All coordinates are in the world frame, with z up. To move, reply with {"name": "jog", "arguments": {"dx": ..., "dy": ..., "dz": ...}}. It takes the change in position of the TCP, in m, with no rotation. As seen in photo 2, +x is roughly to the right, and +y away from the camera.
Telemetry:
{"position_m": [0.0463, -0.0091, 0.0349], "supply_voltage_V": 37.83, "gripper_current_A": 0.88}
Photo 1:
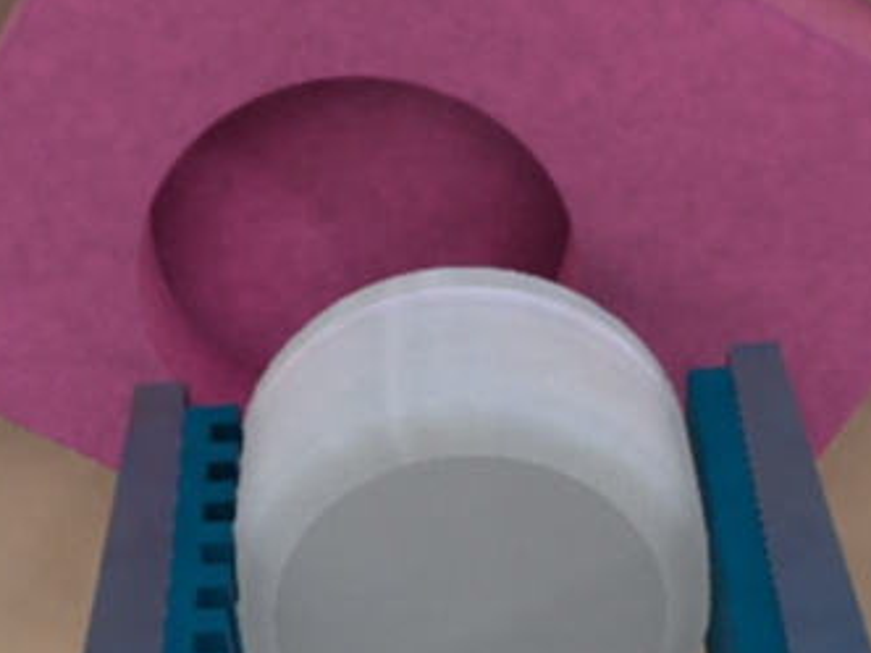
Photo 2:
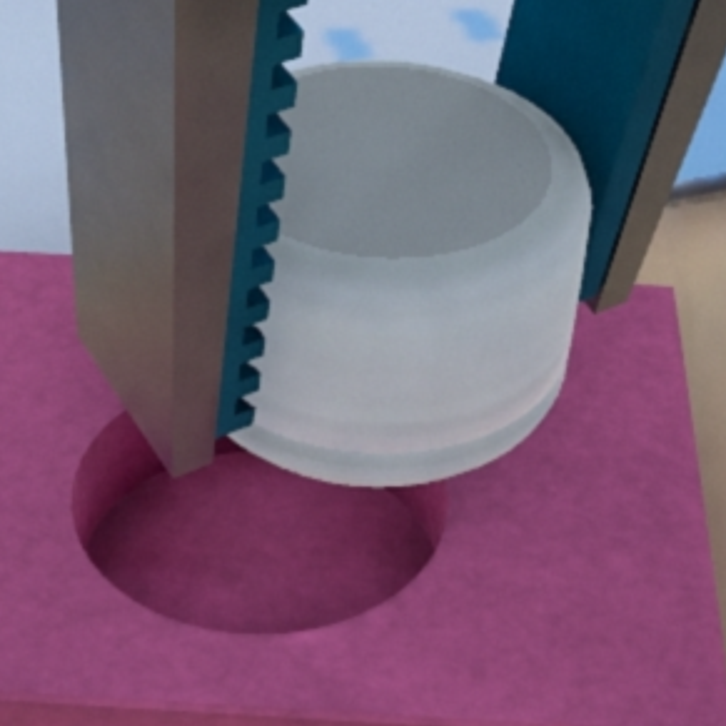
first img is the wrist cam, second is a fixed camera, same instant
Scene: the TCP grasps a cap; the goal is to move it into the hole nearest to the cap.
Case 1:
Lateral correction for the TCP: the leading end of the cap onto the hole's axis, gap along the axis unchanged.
{"name": "jog", "arguments": {"dx": -0.0095, "dy": 0.0007, "dz": 0.0000}}
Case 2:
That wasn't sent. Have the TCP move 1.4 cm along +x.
{"name": "jog", "arguments": {"dx": 0.0140, "dy": 0.0000, "dz": 0.0000}}
